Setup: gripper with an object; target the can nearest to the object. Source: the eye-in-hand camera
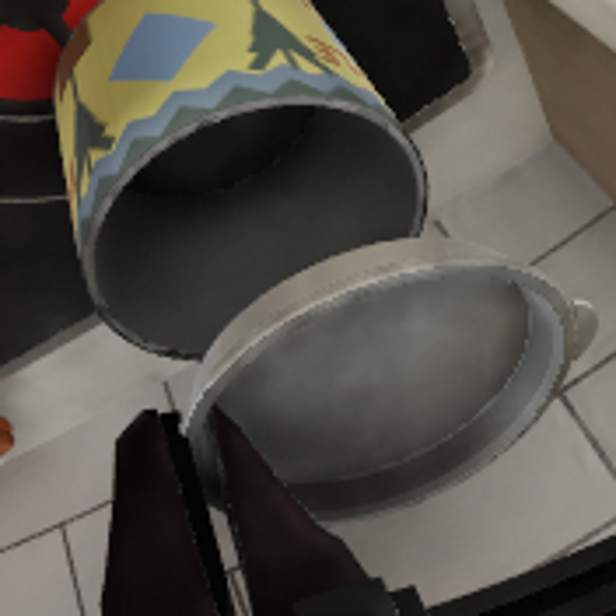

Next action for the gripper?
Tilt the object's rear end 2.1 deg to the right and 4.6 deg further from the camera, pivoting on its leading end. Shift the object 7 mm to the left and 10 mm nearer to the camera. Then guide it straight in.

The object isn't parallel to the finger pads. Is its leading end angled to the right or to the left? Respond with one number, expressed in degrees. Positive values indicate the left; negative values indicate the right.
-0.4

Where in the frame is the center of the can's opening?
[263, 247]

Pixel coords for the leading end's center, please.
[369, 373]

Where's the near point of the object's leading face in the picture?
[321, 260]

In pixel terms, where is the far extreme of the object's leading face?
[403, 453]

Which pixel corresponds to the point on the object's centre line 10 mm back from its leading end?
[391, 421]

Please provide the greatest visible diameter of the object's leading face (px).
360

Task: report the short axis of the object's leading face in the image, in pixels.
209

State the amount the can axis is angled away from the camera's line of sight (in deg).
47.8

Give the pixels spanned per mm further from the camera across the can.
3.9

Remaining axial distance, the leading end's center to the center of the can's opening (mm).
26 mm

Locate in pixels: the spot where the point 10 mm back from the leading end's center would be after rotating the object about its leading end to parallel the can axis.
[394, 422]

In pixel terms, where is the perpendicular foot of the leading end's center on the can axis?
[314, 363]

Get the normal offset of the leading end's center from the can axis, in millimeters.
12
